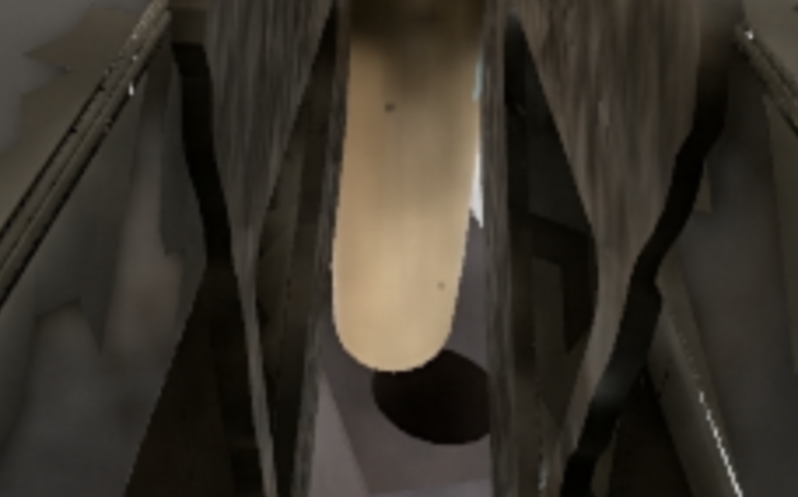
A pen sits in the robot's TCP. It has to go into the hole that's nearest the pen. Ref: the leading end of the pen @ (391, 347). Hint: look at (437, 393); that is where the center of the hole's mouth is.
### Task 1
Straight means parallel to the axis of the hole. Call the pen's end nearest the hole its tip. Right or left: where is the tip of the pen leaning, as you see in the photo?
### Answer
right

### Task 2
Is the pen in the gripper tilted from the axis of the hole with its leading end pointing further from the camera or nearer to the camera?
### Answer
further

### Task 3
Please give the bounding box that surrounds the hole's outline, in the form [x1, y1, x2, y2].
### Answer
[371, 346, 501, 445]

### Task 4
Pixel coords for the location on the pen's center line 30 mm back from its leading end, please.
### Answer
(409, 74)

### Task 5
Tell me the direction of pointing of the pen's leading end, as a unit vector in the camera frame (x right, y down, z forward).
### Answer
[-0.07, 0.71, 0.71]

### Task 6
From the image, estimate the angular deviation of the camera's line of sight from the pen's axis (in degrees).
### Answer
41°

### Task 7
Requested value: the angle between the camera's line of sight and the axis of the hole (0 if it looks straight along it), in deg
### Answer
45°

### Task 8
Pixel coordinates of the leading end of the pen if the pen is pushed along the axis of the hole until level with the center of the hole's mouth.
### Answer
(381, 379)

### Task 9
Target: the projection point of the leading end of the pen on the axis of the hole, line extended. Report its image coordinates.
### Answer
(448, 361)

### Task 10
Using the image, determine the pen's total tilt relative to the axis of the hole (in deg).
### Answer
10°
